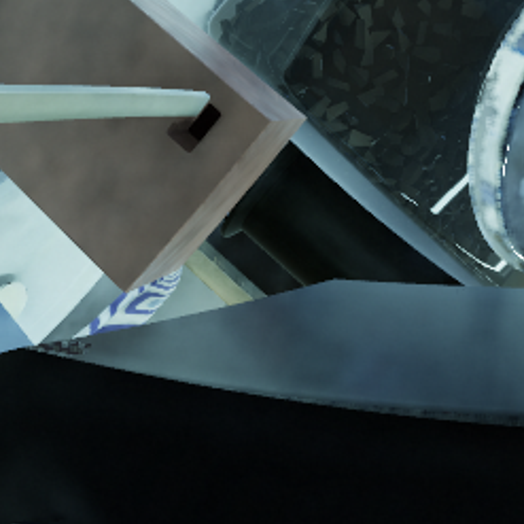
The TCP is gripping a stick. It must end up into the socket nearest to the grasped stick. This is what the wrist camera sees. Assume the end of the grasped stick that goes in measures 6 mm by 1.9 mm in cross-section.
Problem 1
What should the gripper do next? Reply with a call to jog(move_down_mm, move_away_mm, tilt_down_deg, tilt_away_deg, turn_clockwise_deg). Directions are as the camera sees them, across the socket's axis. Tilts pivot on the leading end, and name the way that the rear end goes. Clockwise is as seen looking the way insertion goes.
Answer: jog(4.2, 3.1, -2, 0, 2)
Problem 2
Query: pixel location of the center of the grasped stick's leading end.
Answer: [200, 103]
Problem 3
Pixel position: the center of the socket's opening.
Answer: [193, 123]
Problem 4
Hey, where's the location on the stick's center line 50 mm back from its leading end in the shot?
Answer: [109, 112]
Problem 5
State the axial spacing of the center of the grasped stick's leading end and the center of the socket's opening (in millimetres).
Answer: 4 mm
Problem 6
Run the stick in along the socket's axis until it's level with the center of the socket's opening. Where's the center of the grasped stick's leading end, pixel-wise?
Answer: [206, 103]
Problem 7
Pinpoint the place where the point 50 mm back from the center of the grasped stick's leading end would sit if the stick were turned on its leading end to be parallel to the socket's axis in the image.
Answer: [107, 103]
